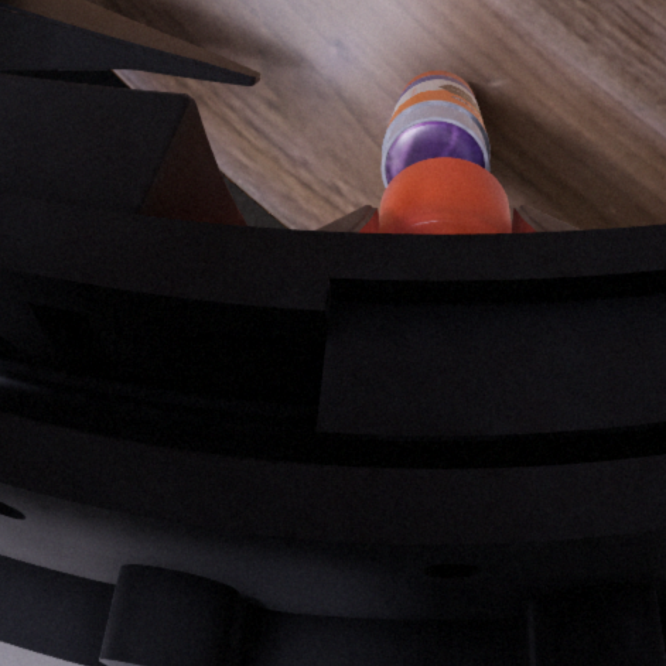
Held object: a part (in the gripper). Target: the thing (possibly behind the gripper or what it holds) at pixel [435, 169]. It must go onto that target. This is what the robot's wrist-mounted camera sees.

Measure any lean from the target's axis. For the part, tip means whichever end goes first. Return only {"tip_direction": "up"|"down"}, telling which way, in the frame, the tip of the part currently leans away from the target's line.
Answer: {"tip_direction": "up"}

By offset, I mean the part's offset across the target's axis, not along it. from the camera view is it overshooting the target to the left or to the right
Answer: to the right

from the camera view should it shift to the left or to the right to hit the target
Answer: to the left

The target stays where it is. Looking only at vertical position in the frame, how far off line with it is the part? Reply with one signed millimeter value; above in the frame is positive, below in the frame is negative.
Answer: -6.8 mm

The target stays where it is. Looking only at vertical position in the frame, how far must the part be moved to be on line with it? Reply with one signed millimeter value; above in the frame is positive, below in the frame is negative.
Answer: +6.8 mm

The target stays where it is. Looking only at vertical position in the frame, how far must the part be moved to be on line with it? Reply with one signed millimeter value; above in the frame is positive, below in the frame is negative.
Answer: +6.8 mm
